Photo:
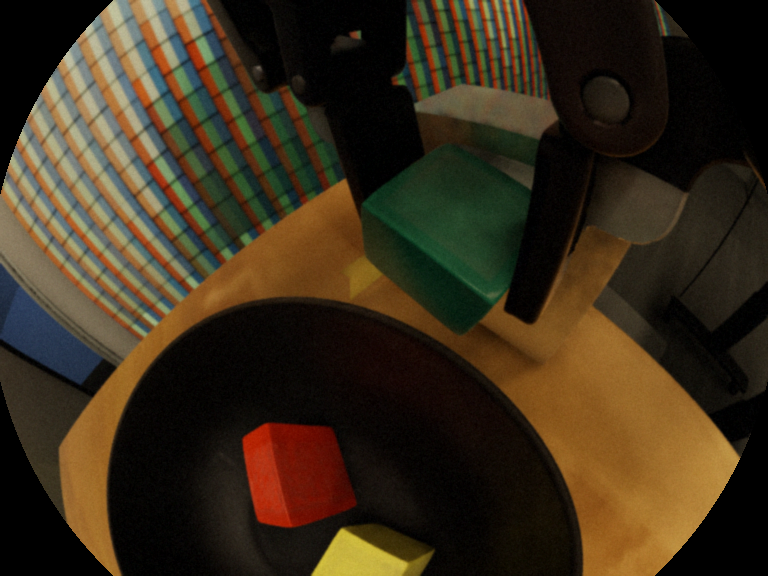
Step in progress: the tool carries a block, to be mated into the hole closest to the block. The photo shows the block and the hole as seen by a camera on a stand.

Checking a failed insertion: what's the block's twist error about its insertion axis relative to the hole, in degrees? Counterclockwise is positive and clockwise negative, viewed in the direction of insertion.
-13.9°

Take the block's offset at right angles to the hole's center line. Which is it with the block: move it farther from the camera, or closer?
Move it closer to the camera, 1 mm.

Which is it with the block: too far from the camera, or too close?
Too far from the camera, 1 mm.

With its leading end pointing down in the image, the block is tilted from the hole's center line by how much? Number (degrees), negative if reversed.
0.5

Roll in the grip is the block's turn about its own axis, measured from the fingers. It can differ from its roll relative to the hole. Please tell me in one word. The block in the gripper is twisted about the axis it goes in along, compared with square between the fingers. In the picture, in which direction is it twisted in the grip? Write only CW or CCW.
CW

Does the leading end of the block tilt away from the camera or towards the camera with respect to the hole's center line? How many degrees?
0.2° away

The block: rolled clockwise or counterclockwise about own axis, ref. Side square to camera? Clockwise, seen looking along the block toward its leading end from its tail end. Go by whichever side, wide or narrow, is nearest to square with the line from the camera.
Counterclockwise

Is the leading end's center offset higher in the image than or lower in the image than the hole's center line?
Higher

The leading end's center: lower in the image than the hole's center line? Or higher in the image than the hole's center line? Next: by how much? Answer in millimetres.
2 mm higher

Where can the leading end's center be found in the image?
[490, 198]

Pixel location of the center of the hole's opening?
[503, 195]

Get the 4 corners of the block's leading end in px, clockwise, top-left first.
[445, 136], [562, 208], [527, 258], [437, 194]

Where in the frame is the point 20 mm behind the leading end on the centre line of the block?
[448, 239]

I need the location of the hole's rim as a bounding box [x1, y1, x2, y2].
[448, 140, 574, 254]

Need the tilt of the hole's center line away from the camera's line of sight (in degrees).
42.7

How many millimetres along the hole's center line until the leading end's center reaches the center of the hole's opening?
3 mm

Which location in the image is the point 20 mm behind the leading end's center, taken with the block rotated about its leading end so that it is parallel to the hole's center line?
[449, 240]

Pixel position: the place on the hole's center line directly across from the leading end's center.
[498, 201]

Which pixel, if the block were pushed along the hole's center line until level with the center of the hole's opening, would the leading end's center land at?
[496, 193]
